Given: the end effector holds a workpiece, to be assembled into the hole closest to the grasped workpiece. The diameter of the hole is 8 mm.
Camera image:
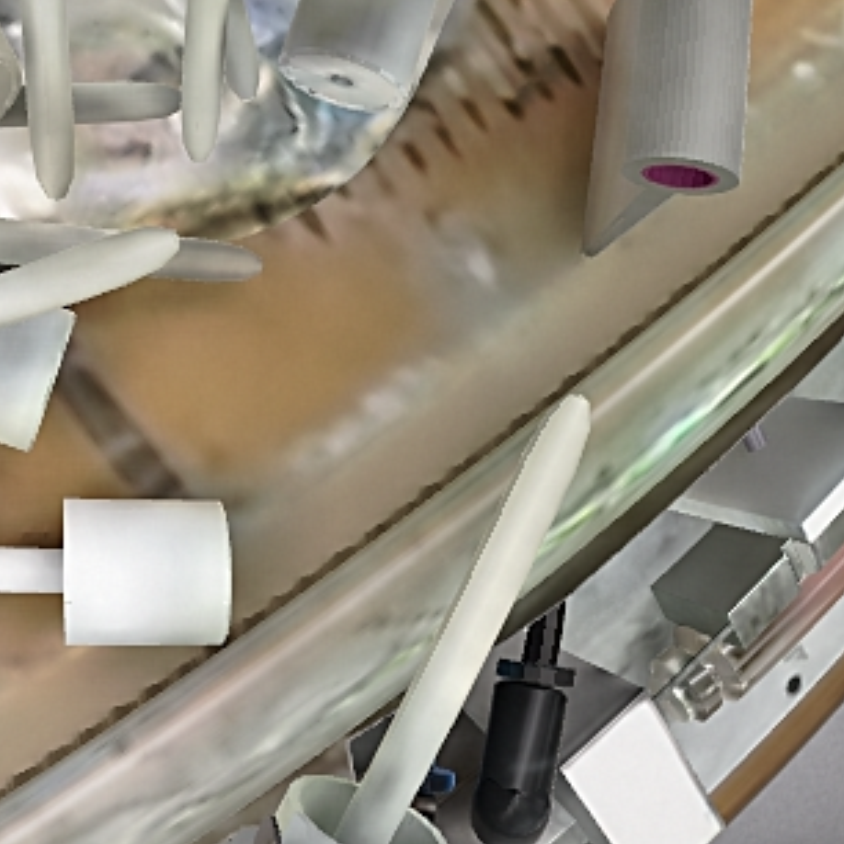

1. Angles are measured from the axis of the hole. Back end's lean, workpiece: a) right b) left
b

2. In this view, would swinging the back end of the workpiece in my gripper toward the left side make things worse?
Yes

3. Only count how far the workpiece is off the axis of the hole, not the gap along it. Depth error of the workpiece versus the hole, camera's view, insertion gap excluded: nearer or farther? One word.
nearer

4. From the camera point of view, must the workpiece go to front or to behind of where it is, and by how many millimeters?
To behind, 10.4 mm

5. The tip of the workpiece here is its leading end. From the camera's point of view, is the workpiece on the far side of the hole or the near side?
The near side

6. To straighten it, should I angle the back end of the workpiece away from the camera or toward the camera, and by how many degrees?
Toward the camera, 5 degrees

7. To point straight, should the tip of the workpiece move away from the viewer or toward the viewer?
away

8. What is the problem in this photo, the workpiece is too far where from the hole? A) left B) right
A
